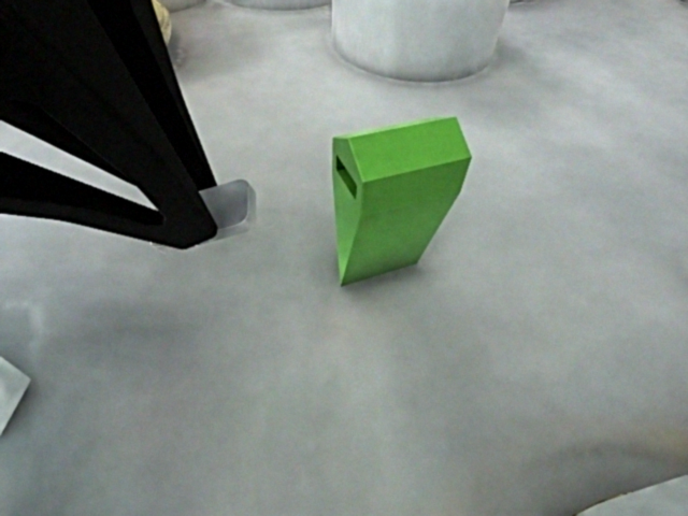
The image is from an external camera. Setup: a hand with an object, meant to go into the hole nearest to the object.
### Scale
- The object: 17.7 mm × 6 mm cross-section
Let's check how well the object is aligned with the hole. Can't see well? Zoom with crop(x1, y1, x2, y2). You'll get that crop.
crop(210, 50, 470, 310)
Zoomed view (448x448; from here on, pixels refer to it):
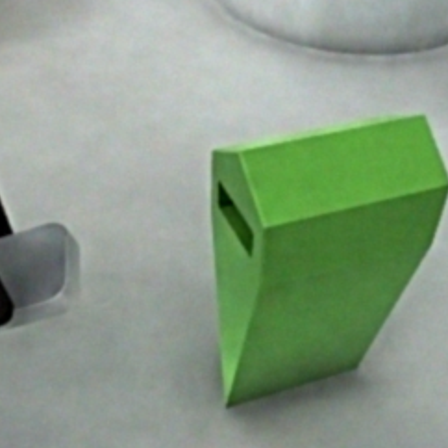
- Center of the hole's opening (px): x=234, y=218
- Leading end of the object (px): x=74, y=263
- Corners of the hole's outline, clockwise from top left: x=218, y=178, x=253, y=233, x=251, y=260, x=217, y=205
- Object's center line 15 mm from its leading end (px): x=3, y=283
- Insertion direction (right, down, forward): [0.93, -0.26, 0.27]
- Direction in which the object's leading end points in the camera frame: [0.95, -0.23, -0.22]
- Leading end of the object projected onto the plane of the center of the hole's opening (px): x=239, y=225
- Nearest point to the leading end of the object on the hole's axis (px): x=71, y=255

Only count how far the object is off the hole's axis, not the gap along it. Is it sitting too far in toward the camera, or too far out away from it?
Too far in toward the camera

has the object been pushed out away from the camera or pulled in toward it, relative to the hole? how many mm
pulled in toward the camera, 2 mm

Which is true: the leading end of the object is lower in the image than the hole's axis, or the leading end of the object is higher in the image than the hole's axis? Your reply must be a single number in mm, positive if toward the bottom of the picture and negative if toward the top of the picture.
1

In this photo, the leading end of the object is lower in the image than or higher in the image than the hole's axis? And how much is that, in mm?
Lower, 1 mm

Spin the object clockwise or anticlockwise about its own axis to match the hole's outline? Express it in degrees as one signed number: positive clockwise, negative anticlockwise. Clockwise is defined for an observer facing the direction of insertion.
-10.4

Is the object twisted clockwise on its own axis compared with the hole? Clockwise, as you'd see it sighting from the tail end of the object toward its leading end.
Yes

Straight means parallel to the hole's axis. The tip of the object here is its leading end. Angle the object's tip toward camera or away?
away

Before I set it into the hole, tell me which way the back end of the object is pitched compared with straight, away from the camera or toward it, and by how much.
Away from the camera by 28.2°
